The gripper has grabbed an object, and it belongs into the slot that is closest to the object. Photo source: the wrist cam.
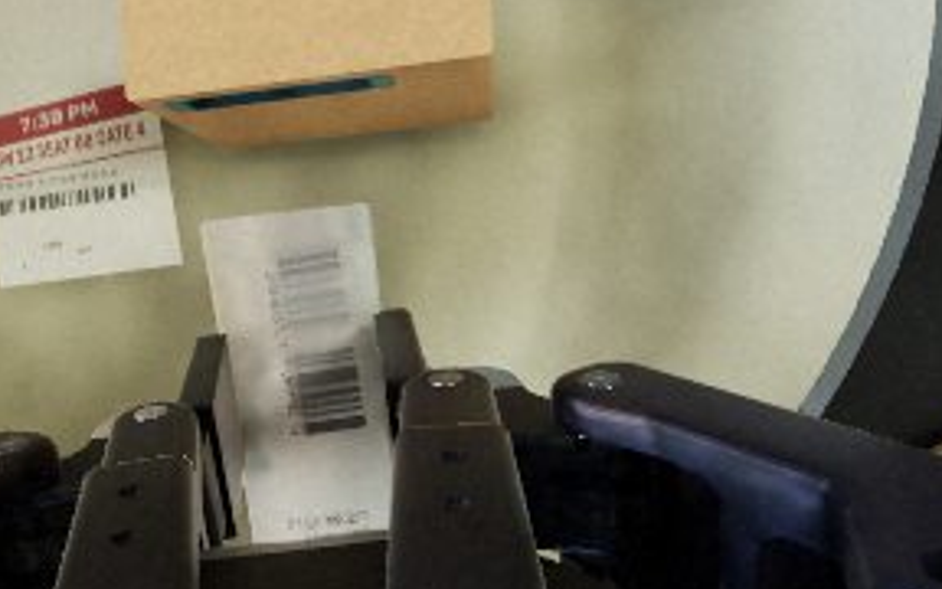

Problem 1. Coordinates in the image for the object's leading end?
x=283, y=210
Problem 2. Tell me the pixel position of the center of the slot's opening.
x=276, y=94
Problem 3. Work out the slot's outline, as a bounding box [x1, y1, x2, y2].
[180, 77, 375, 110]
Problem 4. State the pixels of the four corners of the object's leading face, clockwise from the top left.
x=199, y=221, x=368, y=199, x=367, y=199, x=202, y=220
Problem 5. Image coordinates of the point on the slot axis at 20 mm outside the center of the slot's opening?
x=282, y=199
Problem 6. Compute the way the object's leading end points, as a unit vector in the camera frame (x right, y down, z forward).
[-0.13, -0.98, -0.12]
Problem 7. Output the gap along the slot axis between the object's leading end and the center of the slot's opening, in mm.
23.0 mm
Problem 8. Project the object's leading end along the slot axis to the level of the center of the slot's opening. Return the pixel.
x=276, y=81
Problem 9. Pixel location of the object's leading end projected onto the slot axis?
x=283, y=215
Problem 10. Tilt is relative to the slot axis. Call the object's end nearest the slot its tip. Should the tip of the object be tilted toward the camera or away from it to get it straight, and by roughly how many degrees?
Away from the camera, 5.9°
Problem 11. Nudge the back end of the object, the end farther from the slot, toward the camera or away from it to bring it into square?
Toward the camera
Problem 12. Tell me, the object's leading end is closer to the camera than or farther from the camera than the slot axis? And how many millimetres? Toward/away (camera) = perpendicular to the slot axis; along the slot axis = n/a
Hard to tell from this view: somewhere between 12.0 mm closer and 1.0 mm closer. I'd look again from closer, or from another side.
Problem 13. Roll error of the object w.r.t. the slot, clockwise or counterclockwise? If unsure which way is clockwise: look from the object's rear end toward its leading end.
clockwise
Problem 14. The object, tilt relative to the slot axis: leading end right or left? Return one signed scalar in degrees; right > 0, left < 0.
-3.8
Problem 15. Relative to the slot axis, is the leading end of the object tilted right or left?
left
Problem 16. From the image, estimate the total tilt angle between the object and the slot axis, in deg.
7.0°
